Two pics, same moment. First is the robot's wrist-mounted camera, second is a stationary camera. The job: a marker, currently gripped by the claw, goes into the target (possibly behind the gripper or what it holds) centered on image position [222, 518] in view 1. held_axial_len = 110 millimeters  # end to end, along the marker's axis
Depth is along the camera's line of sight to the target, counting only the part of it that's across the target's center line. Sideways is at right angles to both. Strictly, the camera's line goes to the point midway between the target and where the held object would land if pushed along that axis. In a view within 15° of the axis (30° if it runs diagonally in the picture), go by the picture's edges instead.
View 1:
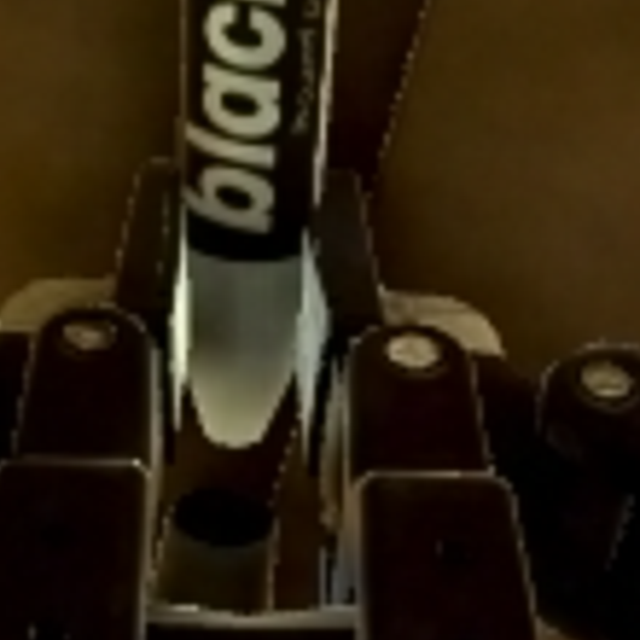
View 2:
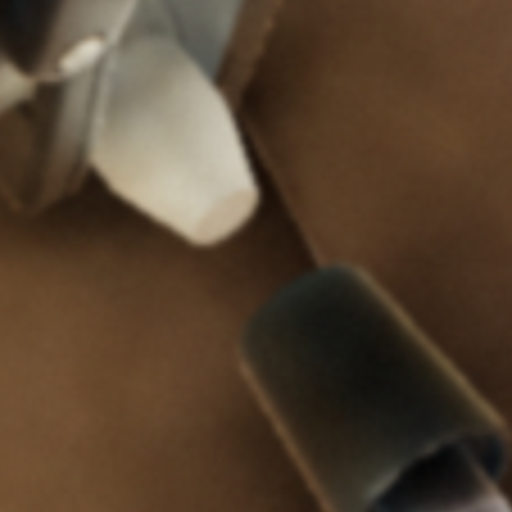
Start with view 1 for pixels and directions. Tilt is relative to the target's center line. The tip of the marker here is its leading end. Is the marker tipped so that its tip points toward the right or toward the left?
Its tip points toward the right.

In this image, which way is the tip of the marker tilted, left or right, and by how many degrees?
Right, 4 degrees

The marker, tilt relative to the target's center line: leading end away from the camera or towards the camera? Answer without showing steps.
Away

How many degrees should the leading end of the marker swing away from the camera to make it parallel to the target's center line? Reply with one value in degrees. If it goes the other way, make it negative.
-5
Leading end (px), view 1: [234, 429]
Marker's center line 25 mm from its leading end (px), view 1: [244, 260]
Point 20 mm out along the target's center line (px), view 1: [240, 391]
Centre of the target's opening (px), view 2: [302, 319]
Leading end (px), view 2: [225, 216]
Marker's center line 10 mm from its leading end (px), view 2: [169, 145]
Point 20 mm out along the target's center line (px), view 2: [197, 178]
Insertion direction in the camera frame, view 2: [0.52, 0.75, -0.42]
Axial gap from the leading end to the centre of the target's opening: 14.4 mm
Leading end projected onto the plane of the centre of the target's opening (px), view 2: [301, 318]
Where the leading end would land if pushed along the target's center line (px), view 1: [221, 519]

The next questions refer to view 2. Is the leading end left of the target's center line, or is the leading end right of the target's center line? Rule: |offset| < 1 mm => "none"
none
